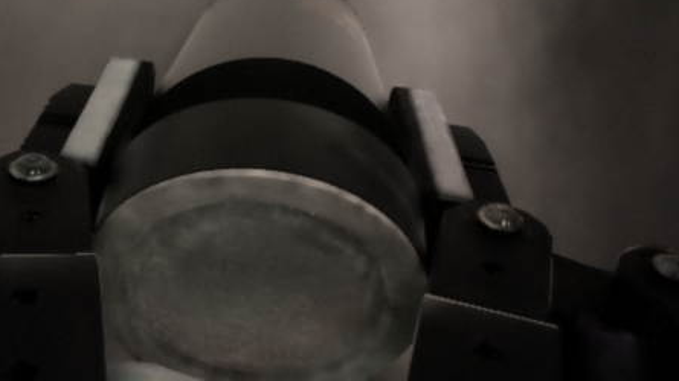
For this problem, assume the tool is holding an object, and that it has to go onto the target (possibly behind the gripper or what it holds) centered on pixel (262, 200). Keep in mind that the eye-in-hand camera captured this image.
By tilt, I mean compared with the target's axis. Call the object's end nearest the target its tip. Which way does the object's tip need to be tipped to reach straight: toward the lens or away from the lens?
Away from the lens, by 23°.
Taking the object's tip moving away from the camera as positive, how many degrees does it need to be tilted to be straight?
23°
